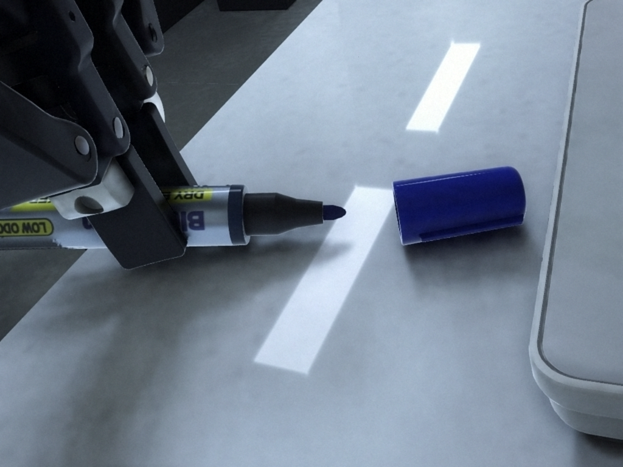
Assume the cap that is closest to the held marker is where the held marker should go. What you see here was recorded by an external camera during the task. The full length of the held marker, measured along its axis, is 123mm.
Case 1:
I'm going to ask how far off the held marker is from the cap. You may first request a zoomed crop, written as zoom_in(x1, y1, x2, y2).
zoom_in(240, 130, 410, 300)
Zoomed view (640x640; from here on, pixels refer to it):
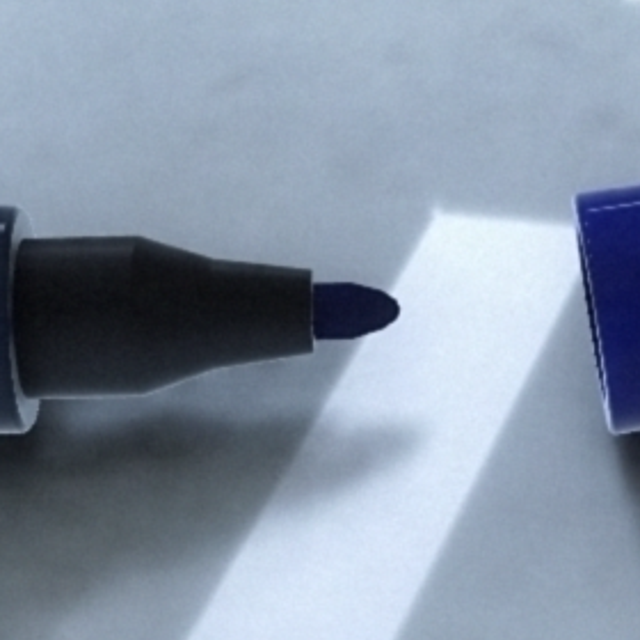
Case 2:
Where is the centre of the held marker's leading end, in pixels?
(401, 309)
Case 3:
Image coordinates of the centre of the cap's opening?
(591, 314)
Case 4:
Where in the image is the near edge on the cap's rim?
(594, 314)
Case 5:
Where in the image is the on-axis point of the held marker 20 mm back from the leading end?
(152, 315)
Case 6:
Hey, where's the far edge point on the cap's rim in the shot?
(588, 314)
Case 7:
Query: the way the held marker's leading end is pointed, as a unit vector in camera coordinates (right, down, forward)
[1.00, -0.02, -0.07]
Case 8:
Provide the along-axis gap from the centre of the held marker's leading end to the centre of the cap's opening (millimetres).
15 mm
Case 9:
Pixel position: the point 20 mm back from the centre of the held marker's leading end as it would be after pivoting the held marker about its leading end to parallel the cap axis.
(156, 349)
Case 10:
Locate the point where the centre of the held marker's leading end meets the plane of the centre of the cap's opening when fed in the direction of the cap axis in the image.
(582, 279)
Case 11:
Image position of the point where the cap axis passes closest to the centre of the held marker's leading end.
(402, 345)
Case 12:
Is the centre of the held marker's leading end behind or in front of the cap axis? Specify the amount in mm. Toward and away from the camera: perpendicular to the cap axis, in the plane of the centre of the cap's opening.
Unclear from this view: probably between 7 mm in front and 13 mm behind. I'd look again from closer, or from another side.
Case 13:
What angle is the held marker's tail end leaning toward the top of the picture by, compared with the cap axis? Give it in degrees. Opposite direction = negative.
7.9
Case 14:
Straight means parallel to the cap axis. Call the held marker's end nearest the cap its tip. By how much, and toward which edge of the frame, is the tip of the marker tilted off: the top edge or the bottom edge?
7.9° toward the bottom edge
